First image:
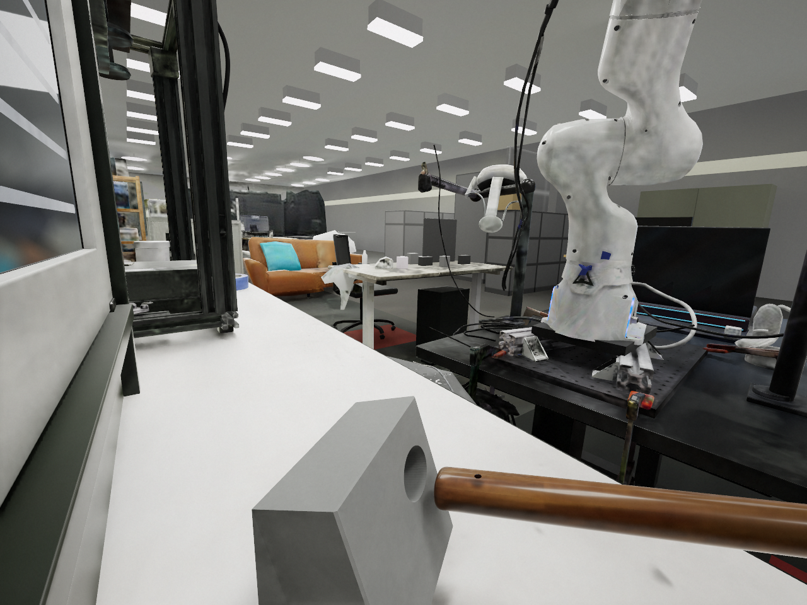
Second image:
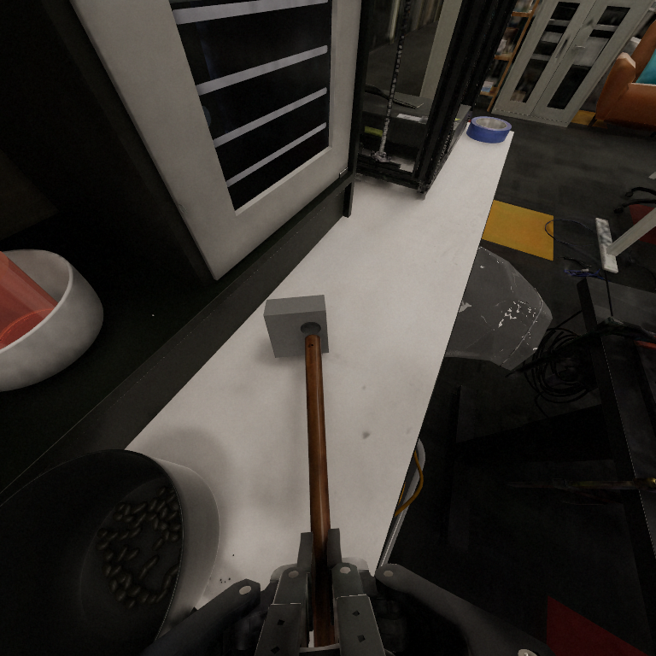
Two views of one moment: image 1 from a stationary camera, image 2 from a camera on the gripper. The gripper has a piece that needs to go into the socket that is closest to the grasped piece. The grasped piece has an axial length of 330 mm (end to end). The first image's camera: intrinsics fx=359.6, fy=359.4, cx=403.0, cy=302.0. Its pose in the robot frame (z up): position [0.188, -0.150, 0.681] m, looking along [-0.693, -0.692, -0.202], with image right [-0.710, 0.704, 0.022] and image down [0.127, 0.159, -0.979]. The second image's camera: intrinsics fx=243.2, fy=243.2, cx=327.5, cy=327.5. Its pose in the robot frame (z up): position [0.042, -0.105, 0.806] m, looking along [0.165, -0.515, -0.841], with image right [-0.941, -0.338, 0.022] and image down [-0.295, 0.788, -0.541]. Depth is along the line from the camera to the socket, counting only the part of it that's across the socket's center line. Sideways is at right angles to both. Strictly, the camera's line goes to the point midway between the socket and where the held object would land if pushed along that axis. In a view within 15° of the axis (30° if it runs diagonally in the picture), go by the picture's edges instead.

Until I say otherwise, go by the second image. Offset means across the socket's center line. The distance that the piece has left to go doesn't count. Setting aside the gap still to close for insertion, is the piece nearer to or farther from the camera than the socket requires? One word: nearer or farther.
farther
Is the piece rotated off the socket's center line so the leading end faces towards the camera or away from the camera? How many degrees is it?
Towards, 7.2 degrees
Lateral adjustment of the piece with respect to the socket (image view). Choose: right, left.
Left
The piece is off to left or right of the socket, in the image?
Right
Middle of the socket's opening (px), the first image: x=416, y=472
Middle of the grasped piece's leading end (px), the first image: x=437, y=486
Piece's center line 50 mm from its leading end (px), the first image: x=590, y=505
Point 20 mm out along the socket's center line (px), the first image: x=468, y=471
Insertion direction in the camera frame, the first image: [-0.90, 0.20, 0.40]
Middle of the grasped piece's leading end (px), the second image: x=312, y=337
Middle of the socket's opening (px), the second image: x=310, y=328
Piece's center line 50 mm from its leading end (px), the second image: x=314, y=379
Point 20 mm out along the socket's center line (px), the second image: x=311, y=341
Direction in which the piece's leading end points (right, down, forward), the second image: [-0.07, -0.73, 0.68]
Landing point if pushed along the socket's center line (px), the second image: x=312, y=333
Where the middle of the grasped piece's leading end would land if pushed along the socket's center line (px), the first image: x=422, y=486
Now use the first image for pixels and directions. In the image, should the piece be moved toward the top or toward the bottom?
Top
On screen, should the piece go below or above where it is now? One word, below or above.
above
